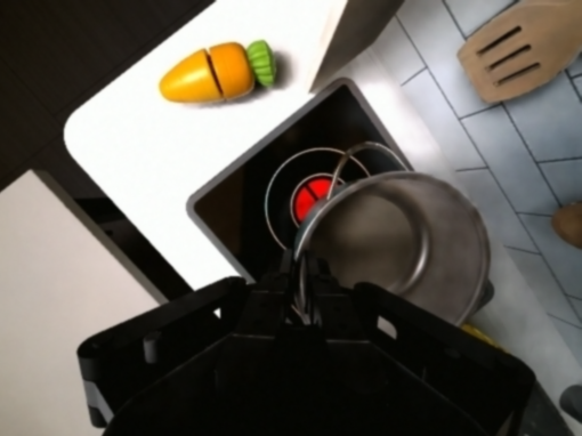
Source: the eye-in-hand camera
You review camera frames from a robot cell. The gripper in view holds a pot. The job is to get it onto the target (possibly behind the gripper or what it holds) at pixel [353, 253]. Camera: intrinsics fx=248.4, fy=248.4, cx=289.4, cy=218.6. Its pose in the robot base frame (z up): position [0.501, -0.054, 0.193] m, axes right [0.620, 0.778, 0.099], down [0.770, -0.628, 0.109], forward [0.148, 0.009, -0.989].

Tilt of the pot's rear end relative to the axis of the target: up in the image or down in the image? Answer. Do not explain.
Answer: Down

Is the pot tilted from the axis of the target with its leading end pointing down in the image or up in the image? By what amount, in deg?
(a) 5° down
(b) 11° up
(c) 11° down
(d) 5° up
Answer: d

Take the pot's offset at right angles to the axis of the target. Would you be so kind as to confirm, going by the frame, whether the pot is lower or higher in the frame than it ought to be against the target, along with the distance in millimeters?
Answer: Higher, 15.3 mm

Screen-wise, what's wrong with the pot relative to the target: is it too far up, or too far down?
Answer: It's too far up on the screen.

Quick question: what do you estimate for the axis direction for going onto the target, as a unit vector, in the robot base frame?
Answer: [0.00, 0.00, -1.00]

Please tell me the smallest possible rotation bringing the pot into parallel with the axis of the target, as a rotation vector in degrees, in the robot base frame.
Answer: [-3, -3, 0]

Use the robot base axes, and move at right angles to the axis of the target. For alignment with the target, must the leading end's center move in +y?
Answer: No
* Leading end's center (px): (361, 248)
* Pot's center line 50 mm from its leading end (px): (392, 273)
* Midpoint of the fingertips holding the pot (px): (299, 268)
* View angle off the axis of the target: 24°
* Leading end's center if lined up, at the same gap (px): (371, 266)
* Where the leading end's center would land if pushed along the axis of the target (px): (344, 238)
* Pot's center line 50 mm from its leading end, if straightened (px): (393, 267)
